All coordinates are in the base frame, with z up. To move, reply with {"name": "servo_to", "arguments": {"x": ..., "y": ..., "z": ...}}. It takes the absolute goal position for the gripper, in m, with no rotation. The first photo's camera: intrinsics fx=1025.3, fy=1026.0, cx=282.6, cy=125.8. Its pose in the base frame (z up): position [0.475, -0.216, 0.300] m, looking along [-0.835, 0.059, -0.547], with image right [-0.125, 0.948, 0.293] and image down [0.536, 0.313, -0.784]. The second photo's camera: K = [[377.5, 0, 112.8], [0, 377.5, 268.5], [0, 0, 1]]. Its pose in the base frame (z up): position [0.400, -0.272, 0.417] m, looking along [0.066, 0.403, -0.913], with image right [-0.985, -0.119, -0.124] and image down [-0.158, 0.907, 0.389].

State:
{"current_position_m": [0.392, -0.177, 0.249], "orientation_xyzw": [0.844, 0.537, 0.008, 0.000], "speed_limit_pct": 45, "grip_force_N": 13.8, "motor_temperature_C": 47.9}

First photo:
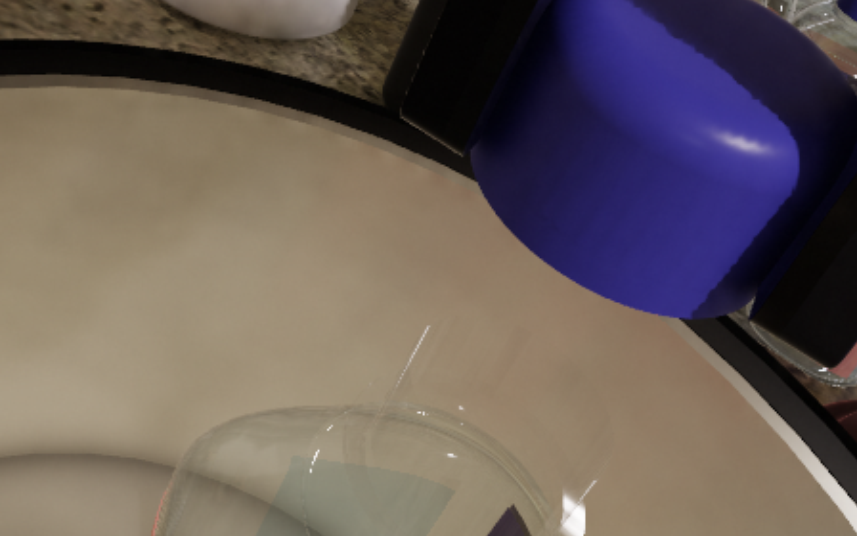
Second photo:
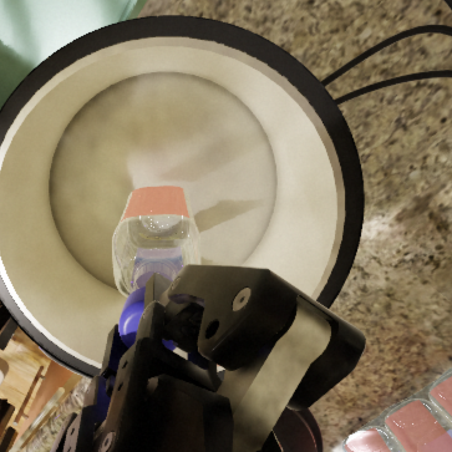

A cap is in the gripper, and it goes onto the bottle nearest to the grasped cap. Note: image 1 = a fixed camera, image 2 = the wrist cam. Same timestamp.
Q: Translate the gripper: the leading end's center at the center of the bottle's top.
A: {"name": "servo_to", "arguments": {"x": 0.392, "y": -0.175, "z": 0.219}}
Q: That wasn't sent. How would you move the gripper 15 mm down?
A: {"name": "servo_to", "arguments": {"x": 0.392, "y": -0.177, "z": 0.234}}
